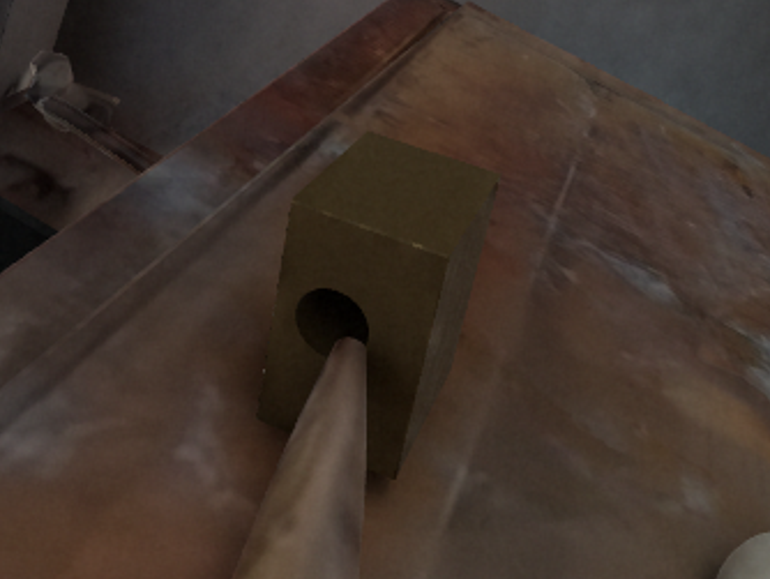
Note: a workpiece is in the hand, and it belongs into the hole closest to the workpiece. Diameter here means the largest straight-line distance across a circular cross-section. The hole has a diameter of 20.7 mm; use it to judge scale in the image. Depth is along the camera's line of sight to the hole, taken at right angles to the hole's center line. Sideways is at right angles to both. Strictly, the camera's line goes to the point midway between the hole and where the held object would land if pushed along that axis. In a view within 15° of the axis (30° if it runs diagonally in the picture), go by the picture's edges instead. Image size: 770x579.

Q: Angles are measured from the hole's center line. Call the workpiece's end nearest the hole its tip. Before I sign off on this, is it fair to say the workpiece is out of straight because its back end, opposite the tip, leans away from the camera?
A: Yes

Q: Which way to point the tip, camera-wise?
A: Away from the camera.

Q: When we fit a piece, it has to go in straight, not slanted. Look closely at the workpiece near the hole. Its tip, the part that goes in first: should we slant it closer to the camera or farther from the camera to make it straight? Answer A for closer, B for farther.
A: B

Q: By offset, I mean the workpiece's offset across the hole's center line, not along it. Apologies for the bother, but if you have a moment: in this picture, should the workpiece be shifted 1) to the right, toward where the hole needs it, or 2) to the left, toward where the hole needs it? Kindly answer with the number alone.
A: 2

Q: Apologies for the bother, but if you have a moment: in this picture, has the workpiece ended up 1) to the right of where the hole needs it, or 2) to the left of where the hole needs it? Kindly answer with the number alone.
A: 1

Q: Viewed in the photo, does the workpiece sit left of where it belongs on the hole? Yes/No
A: No

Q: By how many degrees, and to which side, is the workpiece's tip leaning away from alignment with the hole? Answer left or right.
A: 16 degrees, left

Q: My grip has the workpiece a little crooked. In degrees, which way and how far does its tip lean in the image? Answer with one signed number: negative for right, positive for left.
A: 16°

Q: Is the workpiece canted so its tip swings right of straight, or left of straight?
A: Left
